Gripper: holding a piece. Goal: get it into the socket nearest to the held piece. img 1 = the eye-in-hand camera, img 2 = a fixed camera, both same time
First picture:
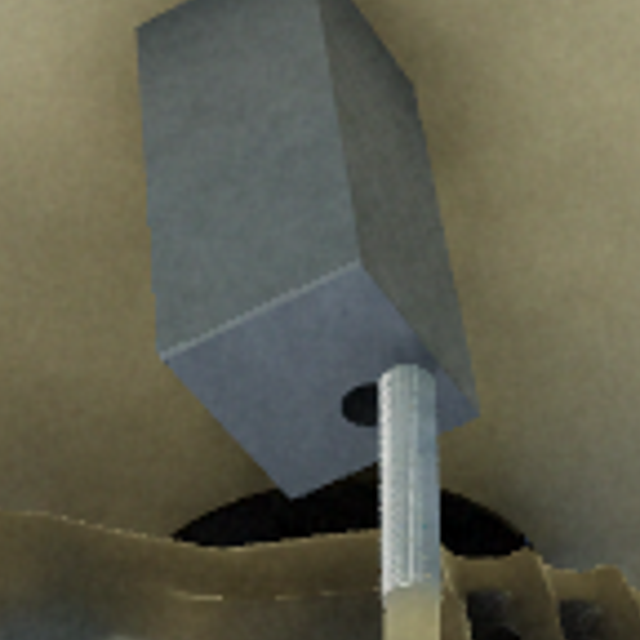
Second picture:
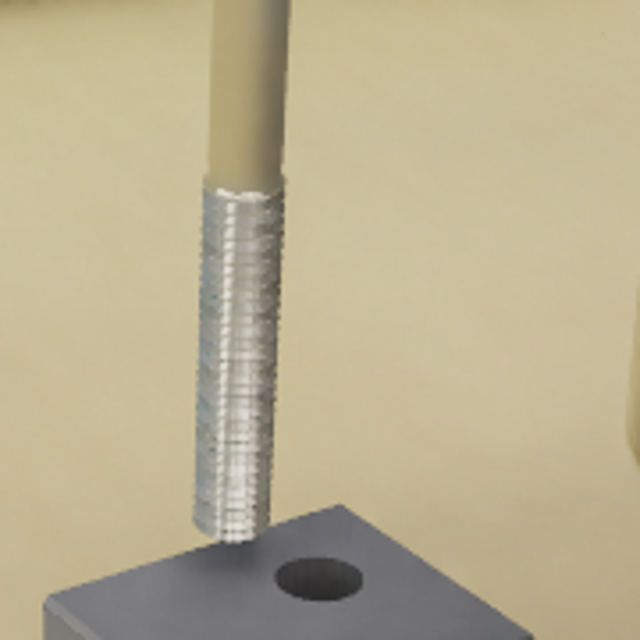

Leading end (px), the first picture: (407, 379)
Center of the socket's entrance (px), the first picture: (371, 404)
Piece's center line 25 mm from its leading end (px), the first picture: (412, 608)
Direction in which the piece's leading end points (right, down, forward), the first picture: [0.02, -0.80, 0.60]
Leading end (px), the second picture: (231, 528)
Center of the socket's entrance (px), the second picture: (319, 578)
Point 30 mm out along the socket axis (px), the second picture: (340, 115)
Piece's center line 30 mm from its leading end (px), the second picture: (248, 85)
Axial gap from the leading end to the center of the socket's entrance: 2.2 mm
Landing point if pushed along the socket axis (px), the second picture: (230, 559)
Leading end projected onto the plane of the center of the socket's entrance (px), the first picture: (403, 360)
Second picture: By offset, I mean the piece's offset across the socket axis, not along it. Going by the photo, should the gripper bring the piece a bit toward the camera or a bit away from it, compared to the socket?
A bit toward the camera, 2.0 mm.
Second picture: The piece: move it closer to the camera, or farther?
Closer
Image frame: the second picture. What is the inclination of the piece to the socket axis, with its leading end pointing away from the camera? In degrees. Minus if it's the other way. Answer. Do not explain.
6
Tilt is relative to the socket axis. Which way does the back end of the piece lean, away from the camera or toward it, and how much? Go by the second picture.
Toward the camera, 6 degrees.
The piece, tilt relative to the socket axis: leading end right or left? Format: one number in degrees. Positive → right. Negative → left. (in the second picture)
-1
